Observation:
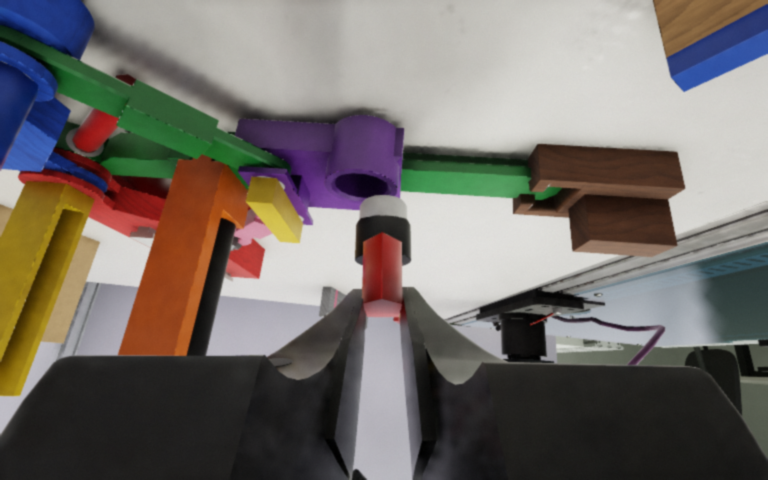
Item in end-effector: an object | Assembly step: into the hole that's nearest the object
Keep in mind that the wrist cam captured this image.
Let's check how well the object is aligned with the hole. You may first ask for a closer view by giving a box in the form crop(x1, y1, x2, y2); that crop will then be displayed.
crop(270, 100, 490, 320)
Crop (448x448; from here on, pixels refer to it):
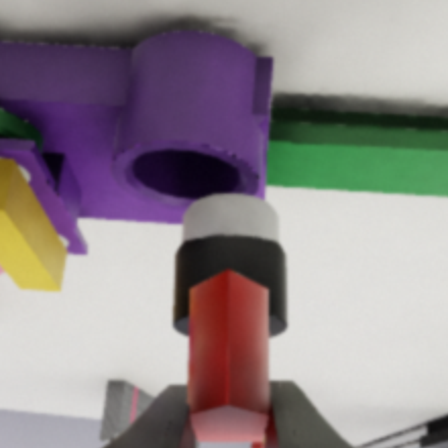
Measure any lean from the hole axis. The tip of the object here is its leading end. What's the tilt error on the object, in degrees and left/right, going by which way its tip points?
4.2° left
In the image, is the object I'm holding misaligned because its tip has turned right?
No
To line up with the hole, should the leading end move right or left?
Left
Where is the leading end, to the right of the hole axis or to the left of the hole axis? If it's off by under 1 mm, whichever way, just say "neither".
Right
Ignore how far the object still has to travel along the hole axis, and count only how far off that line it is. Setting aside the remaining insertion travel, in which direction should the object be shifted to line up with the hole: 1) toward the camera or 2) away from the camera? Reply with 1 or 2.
2
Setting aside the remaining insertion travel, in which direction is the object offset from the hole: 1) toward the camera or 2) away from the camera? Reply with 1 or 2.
1
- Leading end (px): (231, 211)
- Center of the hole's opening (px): (185, 180)
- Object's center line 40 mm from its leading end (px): (229, 393)
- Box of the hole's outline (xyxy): [127, 150, 243, 206]
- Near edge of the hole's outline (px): (186, 151)
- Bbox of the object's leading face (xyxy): [184, 190, 277, 230]
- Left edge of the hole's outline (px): (126, 174)
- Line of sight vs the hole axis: 62.9°
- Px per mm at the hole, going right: 4.4
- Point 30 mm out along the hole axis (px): (171, 306)
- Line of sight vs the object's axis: 65.3°
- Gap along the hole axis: 8.7 mm
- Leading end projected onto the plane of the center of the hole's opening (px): (234, 176)
